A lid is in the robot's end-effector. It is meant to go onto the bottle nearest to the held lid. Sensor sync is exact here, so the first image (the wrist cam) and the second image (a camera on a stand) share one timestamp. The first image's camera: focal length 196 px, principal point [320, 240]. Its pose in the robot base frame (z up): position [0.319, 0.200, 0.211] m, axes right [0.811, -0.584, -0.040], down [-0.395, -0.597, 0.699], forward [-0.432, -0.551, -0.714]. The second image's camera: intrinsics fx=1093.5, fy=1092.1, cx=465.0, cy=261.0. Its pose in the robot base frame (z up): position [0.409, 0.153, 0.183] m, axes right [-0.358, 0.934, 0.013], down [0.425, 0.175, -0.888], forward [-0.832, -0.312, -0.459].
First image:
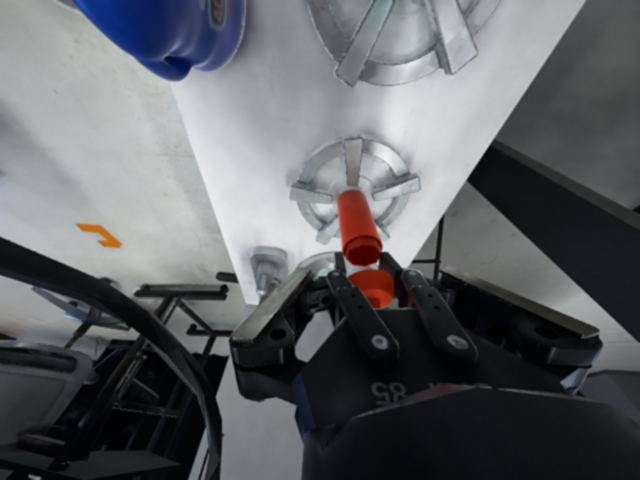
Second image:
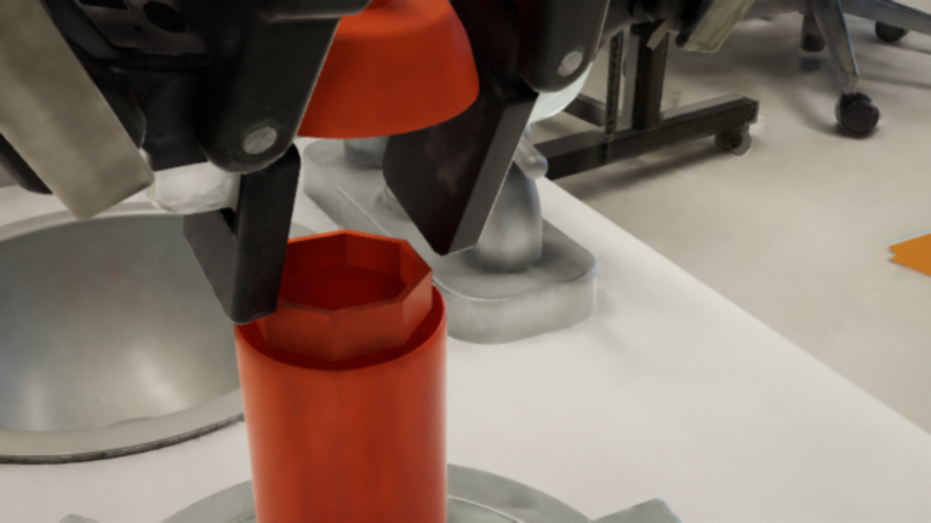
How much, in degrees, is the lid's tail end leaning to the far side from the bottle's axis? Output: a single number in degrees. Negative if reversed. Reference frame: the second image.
-1

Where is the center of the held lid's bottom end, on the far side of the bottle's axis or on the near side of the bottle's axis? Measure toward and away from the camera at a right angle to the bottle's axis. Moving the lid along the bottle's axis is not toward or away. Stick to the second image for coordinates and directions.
Near side

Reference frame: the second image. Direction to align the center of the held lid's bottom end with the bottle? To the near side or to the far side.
Far side
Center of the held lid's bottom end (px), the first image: [367, 284]
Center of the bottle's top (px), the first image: [363, 256]
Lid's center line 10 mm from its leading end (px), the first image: [369, 297]
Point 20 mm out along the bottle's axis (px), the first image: [366, 276]
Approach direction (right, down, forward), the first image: [0.04, -0.70, 0.71]
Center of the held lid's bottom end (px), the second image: [356, 93]
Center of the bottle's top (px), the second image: [338, 269]
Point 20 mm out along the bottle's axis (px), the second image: [332, 152]
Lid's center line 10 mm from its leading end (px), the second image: [352, 25]
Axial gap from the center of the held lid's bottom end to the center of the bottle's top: 30.5 mm
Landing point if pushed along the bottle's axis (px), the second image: [362, 279]
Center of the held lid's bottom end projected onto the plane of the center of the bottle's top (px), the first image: [362, 252]

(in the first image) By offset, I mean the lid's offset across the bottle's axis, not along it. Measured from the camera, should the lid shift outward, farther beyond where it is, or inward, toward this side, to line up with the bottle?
Outward
